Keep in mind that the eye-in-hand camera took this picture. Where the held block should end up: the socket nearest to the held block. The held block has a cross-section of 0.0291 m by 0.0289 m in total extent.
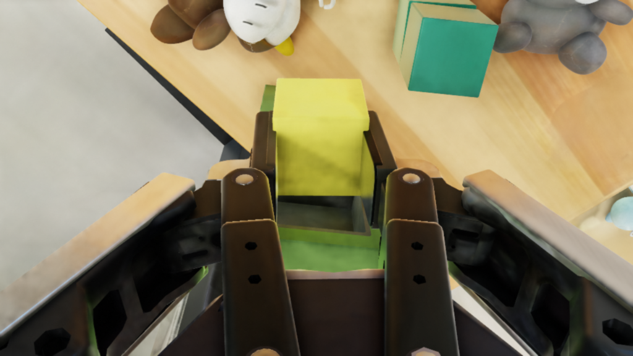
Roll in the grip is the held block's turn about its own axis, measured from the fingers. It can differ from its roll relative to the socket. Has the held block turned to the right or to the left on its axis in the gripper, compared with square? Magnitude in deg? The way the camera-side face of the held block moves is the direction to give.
0°
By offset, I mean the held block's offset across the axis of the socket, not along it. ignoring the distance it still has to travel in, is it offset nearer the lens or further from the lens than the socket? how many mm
further from the lens, 5.0 mm
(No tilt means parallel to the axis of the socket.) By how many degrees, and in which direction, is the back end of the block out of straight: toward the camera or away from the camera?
4°, toward the camera
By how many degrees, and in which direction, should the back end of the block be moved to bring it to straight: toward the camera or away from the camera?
4°, away from the camera
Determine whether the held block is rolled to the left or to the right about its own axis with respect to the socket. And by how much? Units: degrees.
Right, 1°
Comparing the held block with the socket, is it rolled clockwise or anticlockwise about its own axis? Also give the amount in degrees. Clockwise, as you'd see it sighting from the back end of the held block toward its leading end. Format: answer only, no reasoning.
Anticlockwise, 1°
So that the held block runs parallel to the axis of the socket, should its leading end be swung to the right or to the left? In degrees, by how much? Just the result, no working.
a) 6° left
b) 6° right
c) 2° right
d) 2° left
a
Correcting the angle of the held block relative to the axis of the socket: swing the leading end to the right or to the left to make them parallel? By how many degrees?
Left, 6°
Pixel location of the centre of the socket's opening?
(314, 198)
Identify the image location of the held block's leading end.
(318, 171)
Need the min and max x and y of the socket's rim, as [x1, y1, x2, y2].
[261, 168, 366, 232]
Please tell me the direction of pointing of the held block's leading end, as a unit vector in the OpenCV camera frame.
[-0.02, 0.81, 0.58]
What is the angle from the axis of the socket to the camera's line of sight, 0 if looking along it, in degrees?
56°
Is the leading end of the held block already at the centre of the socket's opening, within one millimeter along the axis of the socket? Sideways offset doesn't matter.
No
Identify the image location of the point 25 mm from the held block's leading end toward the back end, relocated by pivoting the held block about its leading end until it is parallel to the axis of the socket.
(328, 107)
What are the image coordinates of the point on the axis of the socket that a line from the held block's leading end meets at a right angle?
(317, 179)
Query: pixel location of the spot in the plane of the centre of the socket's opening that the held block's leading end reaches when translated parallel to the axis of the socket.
(315, 190)
